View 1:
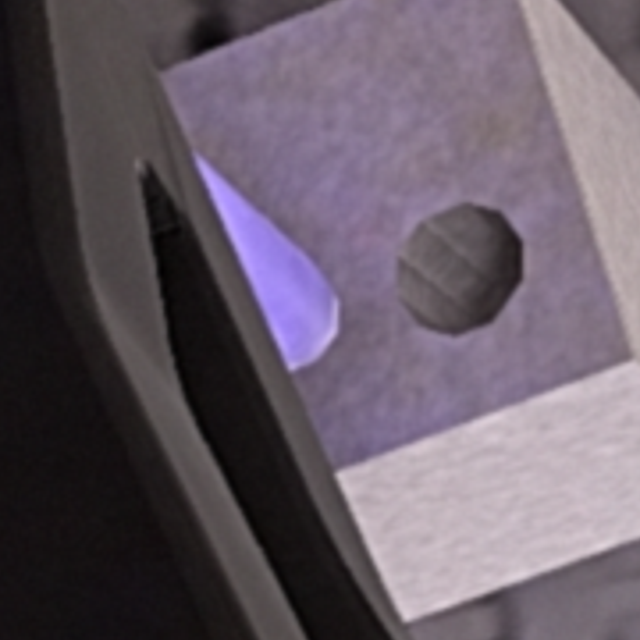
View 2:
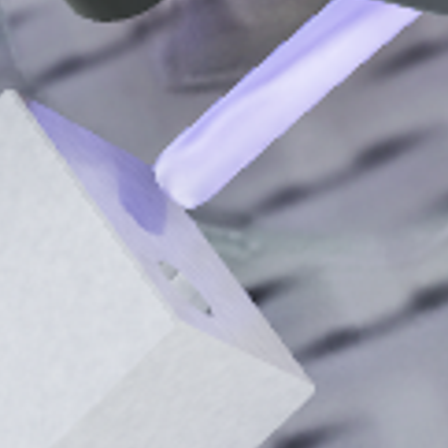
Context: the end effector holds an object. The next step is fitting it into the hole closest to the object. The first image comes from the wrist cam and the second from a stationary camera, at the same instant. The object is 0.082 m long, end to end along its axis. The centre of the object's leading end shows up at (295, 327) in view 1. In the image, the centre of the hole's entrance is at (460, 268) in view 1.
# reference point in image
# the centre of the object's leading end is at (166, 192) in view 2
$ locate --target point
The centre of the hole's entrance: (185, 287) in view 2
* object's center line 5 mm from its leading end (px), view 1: (264, 296)
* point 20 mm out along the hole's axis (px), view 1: (343, 171)
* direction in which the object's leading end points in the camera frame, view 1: [0.33, 0.42, 0.84]
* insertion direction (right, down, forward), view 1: [0.33, 0.32, 0.89]
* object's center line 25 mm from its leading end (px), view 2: (349, 38)
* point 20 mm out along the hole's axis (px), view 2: (320, 154)
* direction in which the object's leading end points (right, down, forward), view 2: [-0.75, 0.62, 0.21]
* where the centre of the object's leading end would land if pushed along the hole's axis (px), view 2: (134, 224)
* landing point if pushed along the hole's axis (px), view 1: (324, 346)
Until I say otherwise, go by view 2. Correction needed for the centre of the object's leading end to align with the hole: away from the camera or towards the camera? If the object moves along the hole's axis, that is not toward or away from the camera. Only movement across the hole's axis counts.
towards
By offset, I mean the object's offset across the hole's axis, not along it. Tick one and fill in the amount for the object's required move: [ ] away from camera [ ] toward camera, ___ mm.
Toward camera, 3.9 mm
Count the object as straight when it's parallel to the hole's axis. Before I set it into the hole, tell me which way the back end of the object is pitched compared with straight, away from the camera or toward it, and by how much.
Away from the camera by 4°
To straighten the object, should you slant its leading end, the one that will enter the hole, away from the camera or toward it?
away
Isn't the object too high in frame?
Yes
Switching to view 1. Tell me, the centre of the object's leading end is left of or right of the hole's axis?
left
